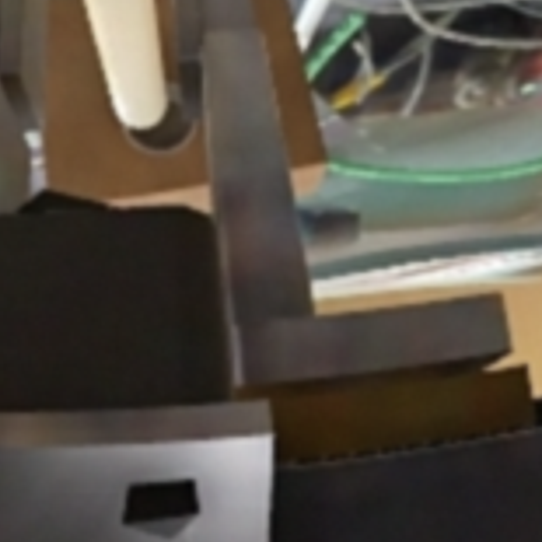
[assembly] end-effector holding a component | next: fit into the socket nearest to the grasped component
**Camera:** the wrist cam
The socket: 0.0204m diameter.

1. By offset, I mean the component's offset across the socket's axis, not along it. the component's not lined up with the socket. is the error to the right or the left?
to the left

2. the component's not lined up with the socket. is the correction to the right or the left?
to the right

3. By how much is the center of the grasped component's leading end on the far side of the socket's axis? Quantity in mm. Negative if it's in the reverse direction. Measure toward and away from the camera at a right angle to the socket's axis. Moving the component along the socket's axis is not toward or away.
3.9

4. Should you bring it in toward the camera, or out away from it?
In toward the camera

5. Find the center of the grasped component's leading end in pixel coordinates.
(141, 104)

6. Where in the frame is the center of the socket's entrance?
(159, 117)

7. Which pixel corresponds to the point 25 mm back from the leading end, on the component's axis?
(134, 72)

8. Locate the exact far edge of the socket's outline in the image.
(154, 84)

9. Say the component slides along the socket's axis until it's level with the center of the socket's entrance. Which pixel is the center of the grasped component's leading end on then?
(141, 107)
